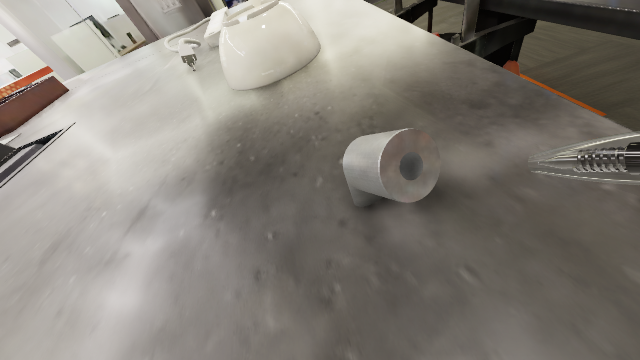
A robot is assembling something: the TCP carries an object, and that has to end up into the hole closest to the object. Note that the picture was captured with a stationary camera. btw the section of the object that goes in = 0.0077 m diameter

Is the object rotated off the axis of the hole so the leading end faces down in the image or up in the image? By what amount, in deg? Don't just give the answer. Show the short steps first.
Leading end at (533, 163)
10 mm back along its center line: (614, 159)
If it were straight, that would be at (612, 165)
The difference has a component of 6.2 px up in the image
At about 6.74 px/mm, that's 6.2 / 6.74 = 0.9 mm
Its back end leans asin(0.9 / 10) = 5° that way, so its leading end points down in the image
Final answer: 5° down

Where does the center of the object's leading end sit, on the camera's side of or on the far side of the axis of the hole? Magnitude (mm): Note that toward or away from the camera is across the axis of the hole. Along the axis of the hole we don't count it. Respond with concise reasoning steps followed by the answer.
Leading end at (533, 163), hole at (411, 166)
Gap along the axis ≈ 35.1 mm
Pushed straight in, it lands at (409, 159)
Its miss has a component of 3.0 px towards the camera
Scale that way ≈ 2.45 px/mm
Offset = 3.0 / 2.45 = 1.2 mm
Final answer: 1.2 mm to the camera's side

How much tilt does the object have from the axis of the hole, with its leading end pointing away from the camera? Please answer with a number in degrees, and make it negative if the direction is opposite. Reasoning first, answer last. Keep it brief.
If it were straight, the object would be seen about 61° from end-on
It's seen about 64° from end-on
Its back end leans 64 - 61 = 3° away from the camera, so its leading end points towards the camera
Final answer: -3
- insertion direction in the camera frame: [-0.31, -0.10, 0.95]
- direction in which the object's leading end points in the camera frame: [-0.36, -0.01, 0.93]
